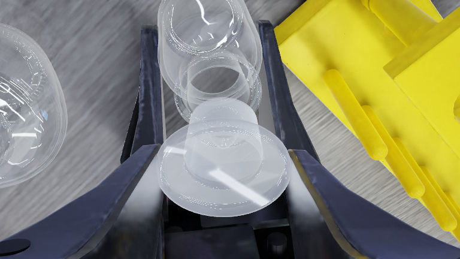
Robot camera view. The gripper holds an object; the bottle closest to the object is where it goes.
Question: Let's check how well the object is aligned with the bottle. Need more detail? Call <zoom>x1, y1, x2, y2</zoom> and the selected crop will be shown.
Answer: <zoom>70, 0, 290, 220</zoom>
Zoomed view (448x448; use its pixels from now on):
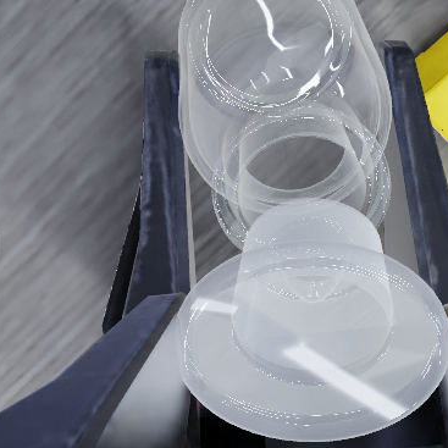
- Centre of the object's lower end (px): [312, 251]
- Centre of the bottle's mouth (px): [302, 195]
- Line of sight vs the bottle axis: 31 degrees
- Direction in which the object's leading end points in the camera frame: [-0.01, -0.68, 0.74]
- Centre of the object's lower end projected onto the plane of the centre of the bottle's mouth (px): [294, 161]
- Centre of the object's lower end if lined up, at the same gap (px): [322, 289]

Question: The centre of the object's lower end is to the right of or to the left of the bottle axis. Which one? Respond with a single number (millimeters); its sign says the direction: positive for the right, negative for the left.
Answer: -0.3

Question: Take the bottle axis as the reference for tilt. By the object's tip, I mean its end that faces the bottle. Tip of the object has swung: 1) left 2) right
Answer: 2

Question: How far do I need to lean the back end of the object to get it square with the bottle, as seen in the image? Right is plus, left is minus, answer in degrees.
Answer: 8°

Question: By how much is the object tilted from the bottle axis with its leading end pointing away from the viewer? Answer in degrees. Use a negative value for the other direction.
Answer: -7

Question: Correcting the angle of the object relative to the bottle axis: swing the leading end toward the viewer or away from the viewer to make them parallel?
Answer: Away

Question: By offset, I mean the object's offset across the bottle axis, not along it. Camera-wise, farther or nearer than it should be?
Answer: Nearer

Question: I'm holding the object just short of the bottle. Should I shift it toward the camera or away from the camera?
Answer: I should shift it away from the camera.
